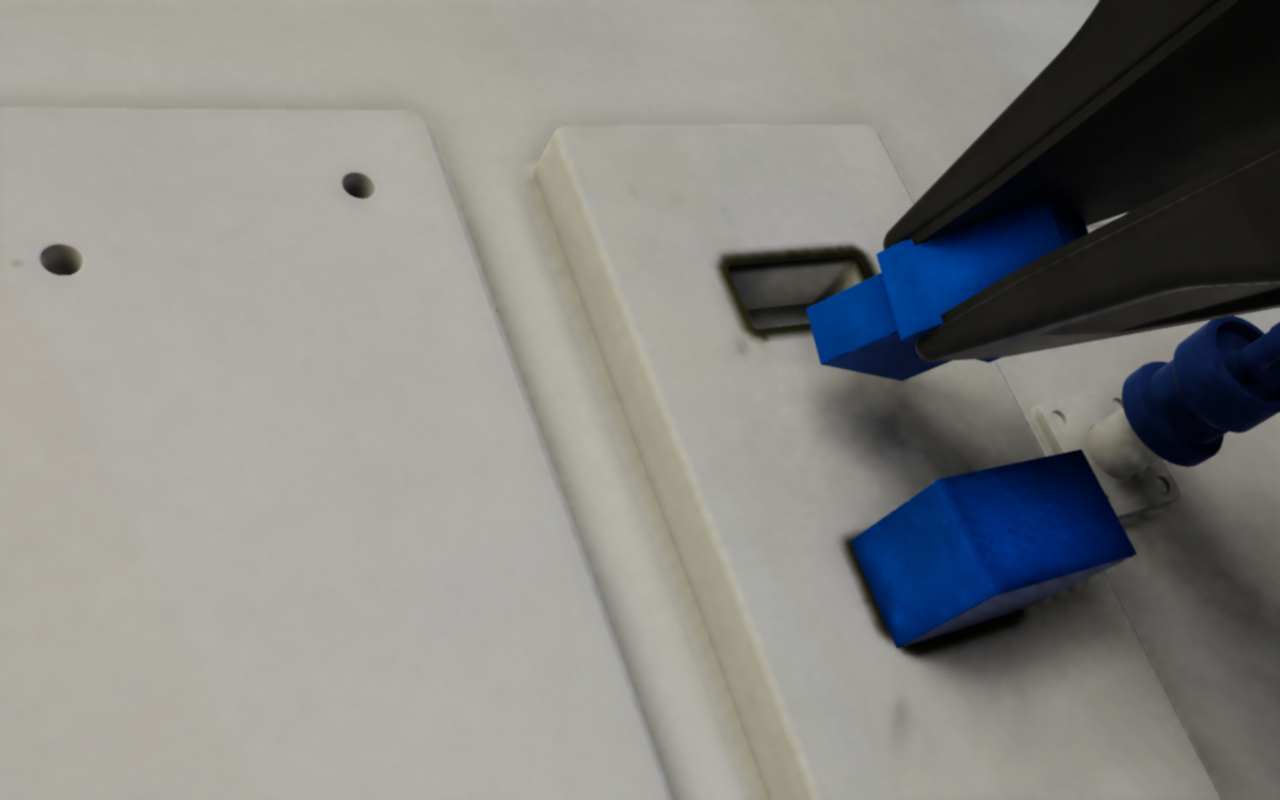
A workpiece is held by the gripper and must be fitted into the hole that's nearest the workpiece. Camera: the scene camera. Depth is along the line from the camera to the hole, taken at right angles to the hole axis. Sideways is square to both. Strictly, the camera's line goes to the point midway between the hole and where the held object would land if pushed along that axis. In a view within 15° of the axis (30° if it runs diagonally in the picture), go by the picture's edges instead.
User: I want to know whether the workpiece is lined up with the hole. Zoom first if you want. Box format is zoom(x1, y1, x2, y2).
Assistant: zoom(630, 180, 1110, 660)
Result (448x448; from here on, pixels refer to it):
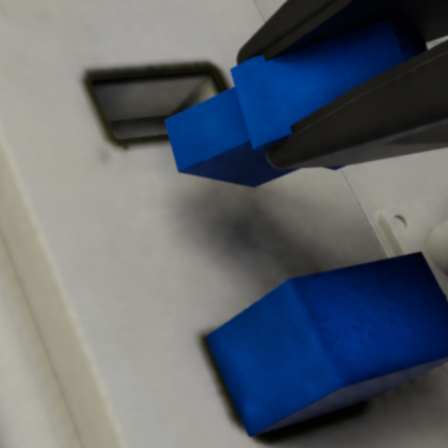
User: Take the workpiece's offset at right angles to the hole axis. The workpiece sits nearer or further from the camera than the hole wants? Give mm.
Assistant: Nearer, 10 mm.
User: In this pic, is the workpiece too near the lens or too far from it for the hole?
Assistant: Too near
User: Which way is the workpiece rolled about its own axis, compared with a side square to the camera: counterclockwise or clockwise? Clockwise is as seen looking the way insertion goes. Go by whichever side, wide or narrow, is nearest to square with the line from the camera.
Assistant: Clockwise
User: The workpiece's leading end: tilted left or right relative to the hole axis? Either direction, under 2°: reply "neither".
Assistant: Left
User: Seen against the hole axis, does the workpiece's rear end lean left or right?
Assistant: Right
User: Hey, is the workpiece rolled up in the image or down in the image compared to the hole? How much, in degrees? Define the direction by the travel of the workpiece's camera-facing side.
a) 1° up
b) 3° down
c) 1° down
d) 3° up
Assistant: d
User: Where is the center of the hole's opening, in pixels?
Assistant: (167, 103)
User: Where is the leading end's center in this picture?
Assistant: (211, 155)
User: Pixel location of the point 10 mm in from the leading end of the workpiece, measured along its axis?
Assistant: (286, 121)
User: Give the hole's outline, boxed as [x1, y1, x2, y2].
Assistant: [90, 70, 239, 139]
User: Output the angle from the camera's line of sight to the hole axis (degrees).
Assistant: 48
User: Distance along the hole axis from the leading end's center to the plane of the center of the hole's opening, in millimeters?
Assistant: 8 mm
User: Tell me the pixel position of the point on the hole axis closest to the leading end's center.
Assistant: (200, 67)
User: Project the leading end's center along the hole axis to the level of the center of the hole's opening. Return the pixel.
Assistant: (175, 188)
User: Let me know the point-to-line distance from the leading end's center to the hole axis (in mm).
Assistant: 13
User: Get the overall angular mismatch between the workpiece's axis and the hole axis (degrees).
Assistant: 24
